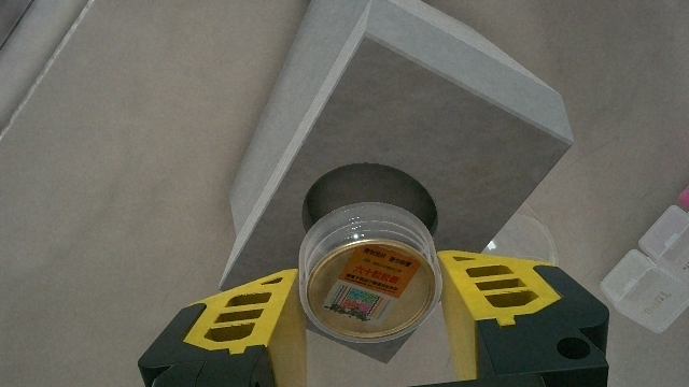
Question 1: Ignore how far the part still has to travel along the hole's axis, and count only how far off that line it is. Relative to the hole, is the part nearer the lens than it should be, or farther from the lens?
Nearer
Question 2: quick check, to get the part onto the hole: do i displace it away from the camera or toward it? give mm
away from the camera, 2.9 mm
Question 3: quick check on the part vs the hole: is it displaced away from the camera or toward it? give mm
toward the camera, 2.9 mm
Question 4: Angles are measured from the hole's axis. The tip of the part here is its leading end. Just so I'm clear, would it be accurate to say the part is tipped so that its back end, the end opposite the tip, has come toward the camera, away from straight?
Yes
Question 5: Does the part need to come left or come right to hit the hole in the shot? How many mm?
Left, 0.9 mm
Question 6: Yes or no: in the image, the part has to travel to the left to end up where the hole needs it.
Yes
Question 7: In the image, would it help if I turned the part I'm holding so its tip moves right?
Yes
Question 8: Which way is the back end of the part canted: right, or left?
It's canted right.
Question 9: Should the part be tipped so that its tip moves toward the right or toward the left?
Its tip should move toward the right.
